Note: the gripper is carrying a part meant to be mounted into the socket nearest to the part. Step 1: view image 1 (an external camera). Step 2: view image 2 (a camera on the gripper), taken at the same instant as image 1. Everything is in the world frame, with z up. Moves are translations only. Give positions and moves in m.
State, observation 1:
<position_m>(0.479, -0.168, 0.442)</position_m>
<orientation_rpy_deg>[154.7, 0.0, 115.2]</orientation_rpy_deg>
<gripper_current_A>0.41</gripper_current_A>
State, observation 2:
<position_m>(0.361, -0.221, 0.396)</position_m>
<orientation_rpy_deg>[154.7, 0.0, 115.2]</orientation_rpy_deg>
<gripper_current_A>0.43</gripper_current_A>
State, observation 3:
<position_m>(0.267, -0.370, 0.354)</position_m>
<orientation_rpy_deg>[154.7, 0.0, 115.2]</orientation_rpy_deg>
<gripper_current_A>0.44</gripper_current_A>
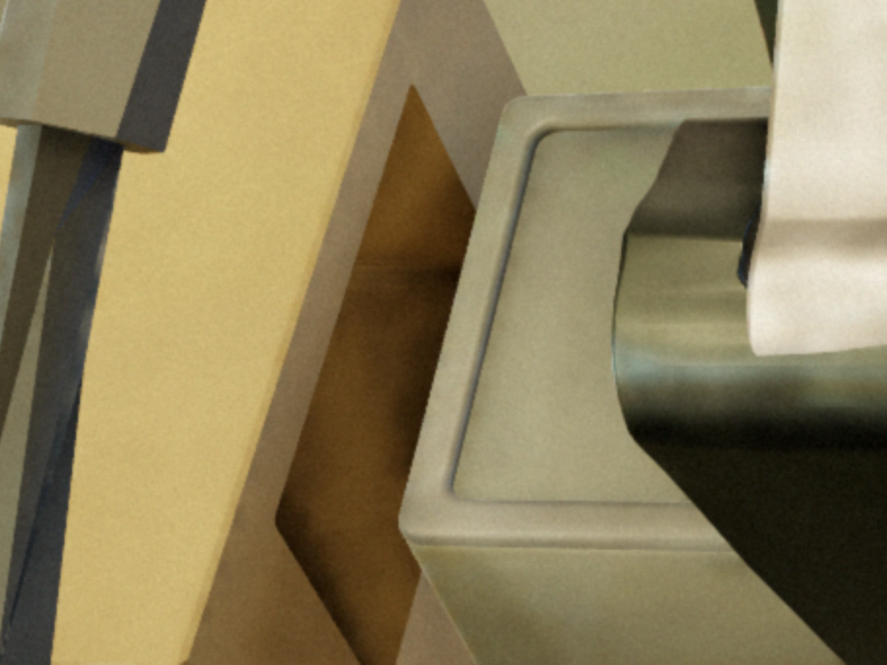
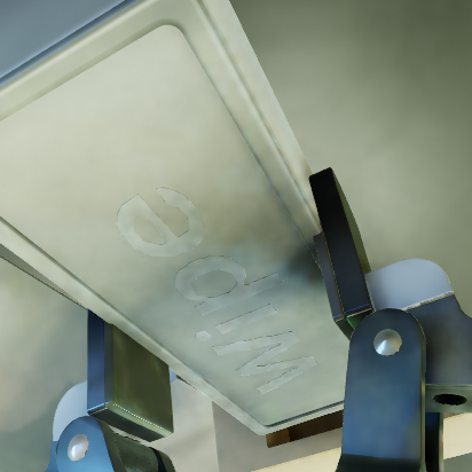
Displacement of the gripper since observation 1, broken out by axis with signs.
(-0.212, -0.202, -0.088)
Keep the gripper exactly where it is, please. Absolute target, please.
(0.267, -0.370, 0.354)
